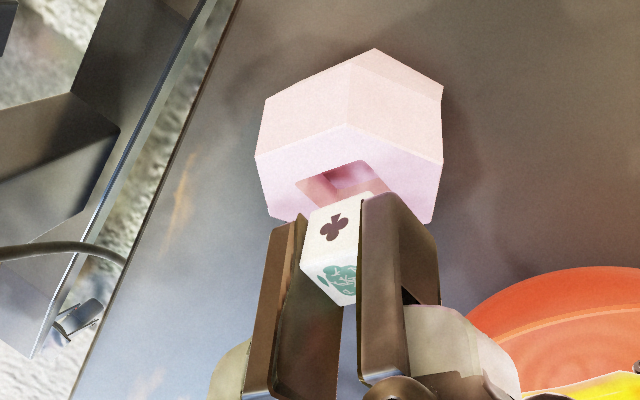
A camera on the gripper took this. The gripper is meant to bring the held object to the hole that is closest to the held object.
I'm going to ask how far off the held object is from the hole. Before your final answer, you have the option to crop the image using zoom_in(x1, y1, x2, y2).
zoom_in(260, 90, 500, 330)
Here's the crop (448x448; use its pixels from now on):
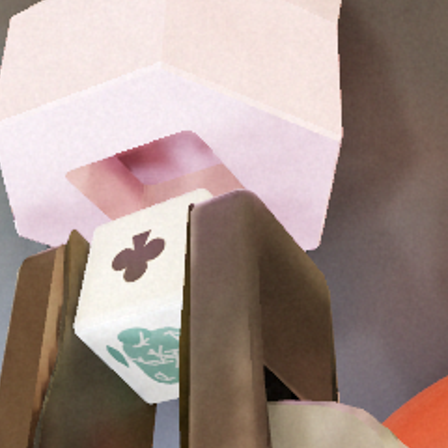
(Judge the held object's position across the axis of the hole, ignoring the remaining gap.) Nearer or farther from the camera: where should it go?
nearer
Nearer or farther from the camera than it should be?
farther
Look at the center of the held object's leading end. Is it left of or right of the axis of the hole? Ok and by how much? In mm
2.7 mm right
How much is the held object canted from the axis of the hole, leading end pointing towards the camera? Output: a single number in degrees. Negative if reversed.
-9
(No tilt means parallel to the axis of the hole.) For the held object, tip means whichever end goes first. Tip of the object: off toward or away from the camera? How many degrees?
Away, 9°
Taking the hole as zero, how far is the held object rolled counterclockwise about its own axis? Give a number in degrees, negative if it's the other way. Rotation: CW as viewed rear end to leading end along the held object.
2
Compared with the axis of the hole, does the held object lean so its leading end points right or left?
Right
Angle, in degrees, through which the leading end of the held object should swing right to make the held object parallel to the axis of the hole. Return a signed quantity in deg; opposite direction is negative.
-4
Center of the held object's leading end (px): [183, 245]
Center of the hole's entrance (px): [164, 192]
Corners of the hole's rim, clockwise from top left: [58, 171], [192, 128], [267, 213], [141, 246]
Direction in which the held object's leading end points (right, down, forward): [0.16, -0.72, 0.67]
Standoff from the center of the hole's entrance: 6.2 mm
